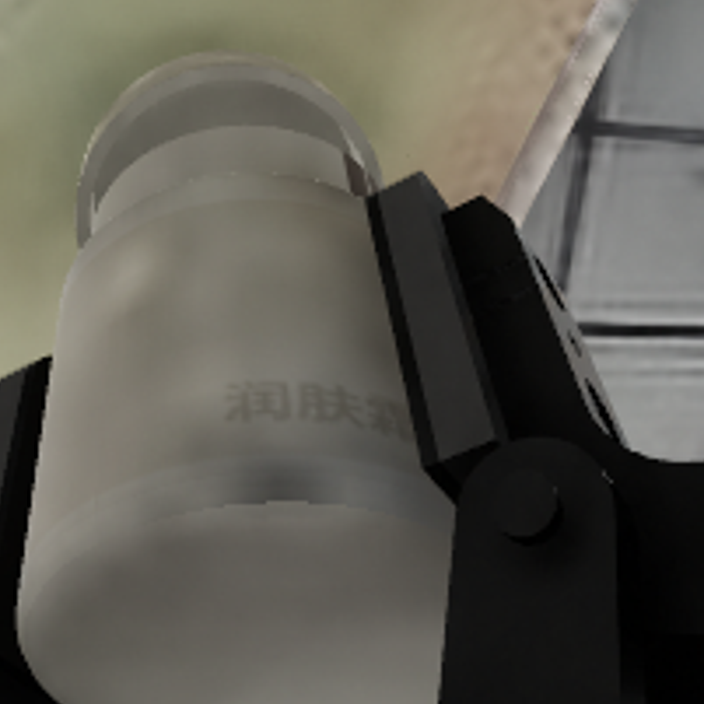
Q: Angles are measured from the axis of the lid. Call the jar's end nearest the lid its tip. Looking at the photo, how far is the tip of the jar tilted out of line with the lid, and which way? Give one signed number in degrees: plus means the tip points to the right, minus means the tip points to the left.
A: 8°
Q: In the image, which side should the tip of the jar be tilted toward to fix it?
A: Left
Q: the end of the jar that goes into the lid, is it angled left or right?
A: right
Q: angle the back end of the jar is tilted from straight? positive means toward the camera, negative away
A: -21°
